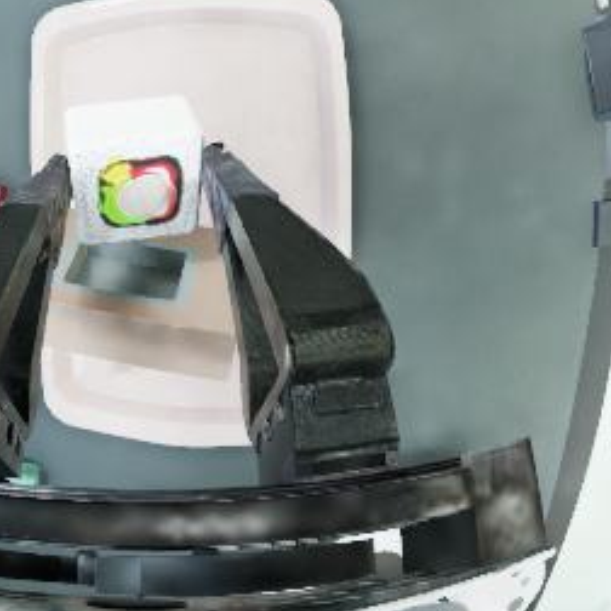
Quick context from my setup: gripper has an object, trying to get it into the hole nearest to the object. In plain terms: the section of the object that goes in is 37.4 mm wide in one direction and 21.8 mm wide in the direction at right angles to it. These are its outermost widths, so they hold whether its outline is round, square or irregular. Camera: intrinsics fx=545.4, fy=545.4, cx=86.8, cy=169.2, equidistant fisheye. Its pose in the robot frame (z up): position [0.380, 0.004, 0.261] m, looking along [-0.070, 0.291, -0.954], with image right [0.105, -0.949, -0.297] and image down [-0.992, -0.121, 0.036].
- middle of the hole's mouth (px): (126, 267)
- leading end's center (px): (134, 220)
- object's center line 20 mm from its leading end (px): (133, 169)
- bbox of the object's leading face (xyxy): [76, 194, 197, 249]
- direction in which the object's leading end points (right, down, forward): [0.07, 0.81, 0.58]
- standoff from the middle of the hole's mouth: 23 mm
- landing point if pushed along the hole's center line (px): (136, 269)
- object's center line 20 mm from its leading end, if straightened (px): (133, 170)
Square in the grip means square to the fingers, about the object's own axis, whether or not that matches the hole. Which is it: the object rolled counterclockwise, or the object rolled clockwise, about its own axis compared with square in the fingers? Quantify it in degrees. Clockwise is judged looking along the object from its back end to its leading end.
counterclockwise, 10°
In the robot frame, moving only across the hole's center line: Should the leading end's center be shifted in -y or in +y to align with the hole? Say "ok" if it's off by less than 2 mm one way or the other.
+y
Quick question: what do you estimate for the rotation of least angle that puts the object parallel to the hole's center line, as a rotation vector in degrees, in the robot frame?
[0, -1, 0]
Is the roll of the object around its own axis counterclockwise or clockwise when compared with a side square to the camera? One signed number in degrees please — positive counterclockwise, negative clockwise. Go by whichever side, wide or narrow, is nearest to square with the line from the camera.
8
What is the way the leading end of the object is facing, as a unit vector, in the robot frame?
[-0.84, 0.00, -0.54]
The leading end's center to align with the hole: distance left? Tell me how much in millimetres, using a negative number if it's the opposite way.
3
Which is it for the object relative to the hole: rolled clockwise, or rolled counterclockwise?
counterclockwise
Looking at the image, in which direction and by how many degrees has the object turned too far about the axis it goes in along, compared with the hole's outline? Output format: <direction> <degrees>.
counterclockwise 23
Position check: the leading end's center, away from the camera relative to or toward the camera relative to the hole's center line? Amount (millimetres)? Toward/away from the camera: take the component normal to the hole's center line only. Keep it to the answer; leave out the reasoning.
toward, 2 mm
